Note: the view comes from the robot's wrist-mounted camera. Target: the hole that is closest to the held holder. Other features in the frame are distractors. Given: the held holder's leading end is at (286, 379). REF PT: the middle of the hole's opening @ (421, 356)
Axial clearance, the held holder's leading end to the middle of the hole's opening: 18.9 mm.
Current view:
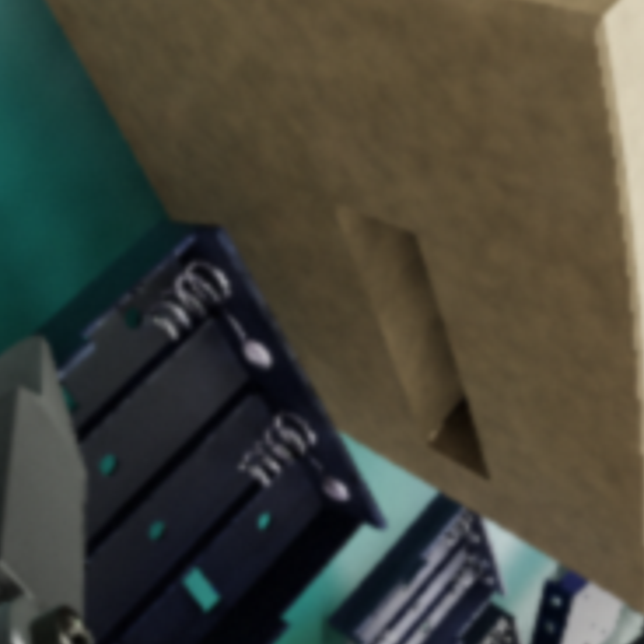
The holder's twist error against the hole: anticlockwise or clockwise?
The twist error is anticlockwise.
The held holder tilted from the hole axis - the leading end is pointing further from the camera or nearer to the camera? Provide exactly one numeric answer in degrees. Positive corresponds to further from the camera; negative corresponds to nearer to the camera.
6
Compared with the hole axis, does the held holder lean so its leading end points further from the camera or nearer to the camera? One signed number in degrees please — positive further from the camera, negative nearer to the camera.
6
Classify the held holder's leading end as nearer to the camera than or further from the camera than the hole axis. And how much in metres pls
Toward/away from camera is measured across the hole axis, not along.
Nearer, 0.0010 m
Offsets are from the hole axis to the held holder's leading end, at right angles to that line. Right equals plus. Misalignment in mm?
-13.4 mm
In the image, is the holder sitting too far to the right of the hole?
No
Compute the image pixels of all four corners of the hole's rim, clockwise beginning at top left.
(330, 200), (415, 233), (490, 482), (424, 444)
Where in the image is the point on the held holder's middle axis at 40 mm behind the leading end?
(109, 561)
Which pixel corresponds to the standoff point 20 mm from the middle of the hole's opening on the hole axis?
(343, 443)
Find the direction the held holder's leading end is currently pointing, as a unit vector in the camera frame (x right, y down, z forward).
[0.67, -0.68, 0.30]
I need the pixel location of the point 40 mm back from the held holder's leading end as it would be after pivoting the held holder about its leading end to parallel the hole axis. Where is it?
(109, 565)
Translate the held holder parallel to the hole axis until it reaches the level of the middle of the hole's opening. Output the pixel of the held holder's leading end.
(362, 299)
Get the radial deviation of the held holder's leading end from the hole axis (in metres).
0.0134 m
